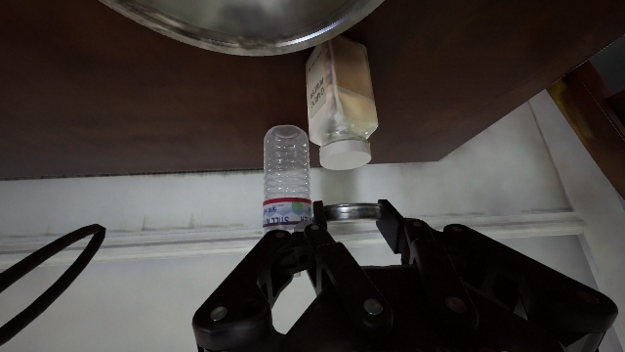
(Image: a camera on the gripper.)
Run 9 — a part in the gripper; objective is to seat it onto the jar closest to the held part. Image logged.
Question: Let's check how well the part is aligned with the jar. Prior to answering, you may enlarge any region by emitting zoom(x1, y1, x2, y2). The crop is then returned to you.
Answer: zoom(290, 120, 420, 250)
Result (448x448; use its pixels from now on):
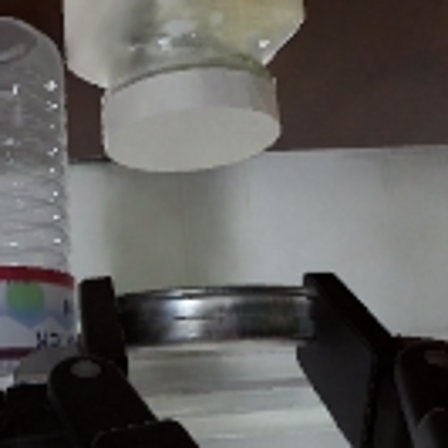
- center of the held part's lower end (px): [208, 295]
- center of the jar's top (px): [191, 142]
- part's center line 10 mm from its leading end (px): [211, 343]
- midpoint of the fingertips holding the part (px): [203, 309]
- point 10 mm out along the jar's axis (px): [196, 185]
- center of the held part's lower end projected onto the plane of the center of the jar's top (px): [192, 145]
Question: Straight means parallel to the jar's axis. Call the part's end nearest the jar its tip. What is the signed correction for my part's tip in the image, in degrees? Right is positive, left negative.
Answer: -3°
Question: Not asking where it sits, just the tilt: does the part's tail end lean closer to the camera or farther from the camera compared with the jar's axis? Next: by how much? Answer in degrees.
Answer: 5° farther
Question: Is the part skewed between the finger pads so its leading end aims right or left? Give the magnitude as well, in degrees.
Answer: 1° right
